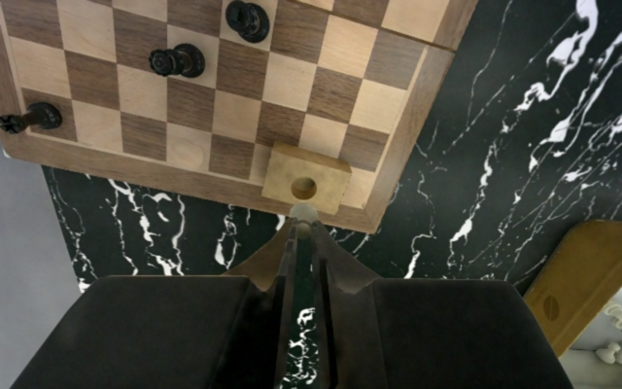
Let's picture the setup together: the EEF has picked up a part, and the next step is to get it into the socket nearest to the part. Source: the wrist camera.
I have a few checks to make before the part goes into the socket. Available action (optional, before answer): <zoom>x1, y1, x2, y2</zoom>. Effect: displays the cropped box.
<zoom>230, 150, 350, 270</zoom>
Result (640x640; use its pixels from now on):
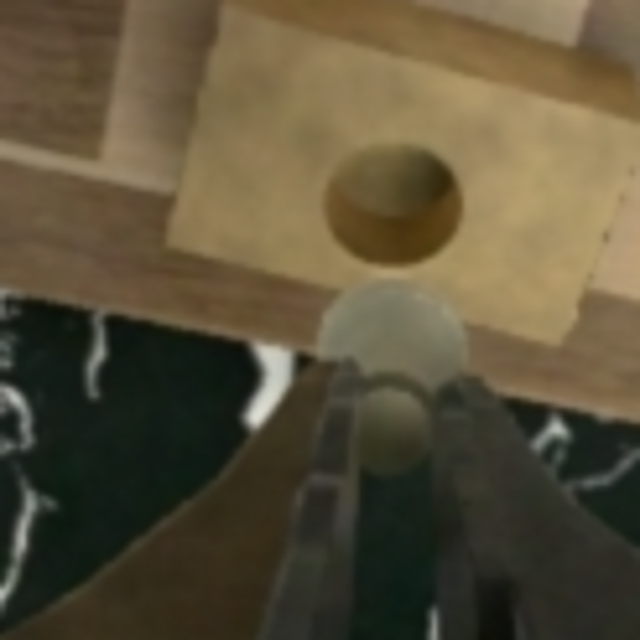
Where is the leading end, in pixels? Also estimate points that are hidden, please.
[392, 343]
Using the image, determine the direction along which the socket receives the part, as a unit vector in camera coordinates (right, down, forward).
[-0.02, -0.45, 0.89]
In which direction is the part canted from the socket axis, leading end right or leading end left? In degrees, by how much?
1° right
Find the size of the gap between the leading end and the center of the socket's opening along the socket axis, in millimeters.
30.7
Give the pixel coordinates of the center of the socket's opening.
[393, 206]
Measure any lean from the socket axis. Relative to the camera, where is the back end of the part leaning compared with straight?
Toward the camera
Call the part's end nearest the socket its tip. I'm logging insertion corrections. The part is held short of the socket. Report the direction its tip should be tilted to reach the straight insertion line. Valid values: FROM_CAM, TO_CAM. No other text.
TO_CAM
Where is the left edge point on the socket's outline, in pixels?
[323, 205]
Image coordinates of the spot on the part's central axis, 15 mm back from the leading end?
[389, 405]
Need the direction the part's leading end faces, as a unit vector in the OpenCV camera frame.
[-0.01, -0.35, 0.94]
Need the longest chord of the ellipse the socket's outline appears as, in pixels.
140
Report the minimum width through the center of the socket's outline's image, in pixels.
124
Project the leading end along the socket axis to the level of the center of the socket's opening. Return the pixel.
[394, 219]
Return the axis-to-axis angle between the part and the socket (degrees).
7
